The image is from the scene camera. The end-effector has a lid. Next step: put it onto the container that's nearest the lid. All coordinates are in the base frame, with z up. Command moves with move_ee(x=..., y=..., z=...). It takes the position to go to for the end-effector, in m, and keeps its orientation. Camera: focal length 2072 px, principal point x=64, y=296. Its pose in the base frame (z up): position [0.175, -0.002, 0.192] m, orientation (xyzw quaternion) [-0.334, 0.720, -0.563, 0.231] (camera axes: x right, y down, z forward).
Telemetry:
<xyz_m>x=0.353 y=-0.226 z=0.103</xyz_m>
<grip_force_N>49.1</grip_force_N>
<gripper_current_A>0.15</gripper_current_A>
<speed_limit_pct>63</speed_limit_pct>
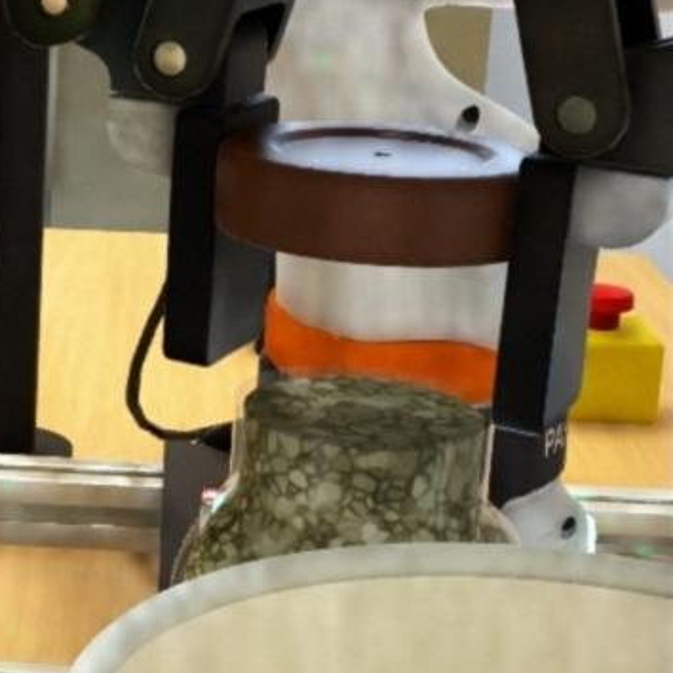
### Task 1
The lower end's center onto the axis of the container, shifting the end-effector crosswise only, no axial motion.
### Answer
move_ee(x=0.354, y=-0.228, z=0.103)
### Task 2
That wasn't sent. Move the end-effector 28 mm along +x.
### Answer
move_ee(x=0.381, y=-0.226, z=0.103)
